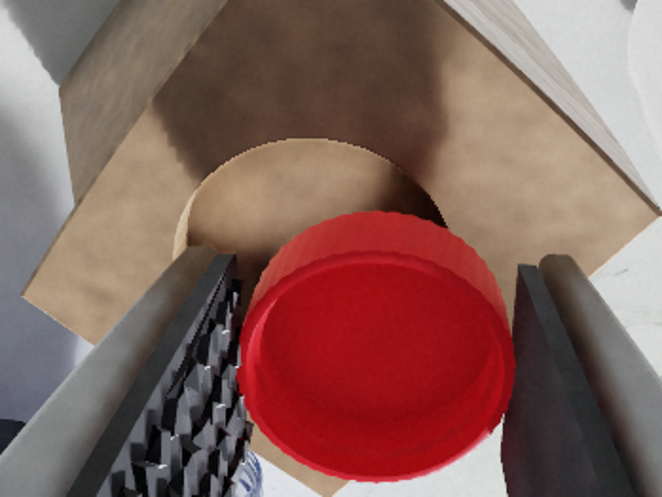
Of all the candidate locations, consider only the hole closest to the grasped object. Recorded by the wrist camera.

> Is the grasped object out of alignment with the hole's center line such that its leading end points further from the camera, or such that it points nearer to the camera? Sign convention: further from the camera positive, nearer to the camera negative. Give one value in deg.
0.9

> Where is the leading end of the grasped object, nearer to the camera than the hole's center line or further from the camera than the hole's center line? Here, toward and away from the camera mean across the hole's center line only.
further

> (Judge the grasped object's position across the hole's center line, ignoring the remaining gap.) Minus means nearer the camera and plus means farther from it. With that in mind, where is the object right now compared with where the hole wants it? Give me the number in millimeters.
+1.4 mm

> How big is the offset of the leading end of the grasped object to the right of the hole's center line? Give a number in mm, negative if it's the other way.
9.0

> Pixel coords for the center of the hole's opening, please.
(312, 274)

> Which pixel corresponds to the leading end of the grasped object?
(378, 324)

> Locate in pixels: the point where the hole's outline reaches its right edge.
(453, 299)

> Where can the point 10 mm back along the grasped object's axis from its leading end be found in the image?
(375, 371)

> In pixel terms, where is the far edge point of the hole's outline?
(295, 388)

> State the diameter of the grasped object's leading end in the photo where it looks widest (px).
254

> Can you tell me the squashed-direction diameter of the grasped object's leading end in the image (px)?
218

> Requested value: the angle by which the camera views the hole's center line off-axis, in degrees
28.8

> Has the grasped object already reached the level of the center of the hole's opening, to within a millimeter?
no

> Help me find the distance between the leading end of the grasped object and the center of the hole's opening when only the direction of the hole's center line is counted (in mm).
6.9

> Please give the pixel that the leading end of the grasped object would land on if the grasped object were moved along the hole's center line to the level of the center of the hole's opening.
(381, 296)

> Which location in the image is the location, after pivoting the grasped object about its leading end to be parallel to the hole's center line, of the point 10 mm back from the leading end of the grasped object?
(373, 372)
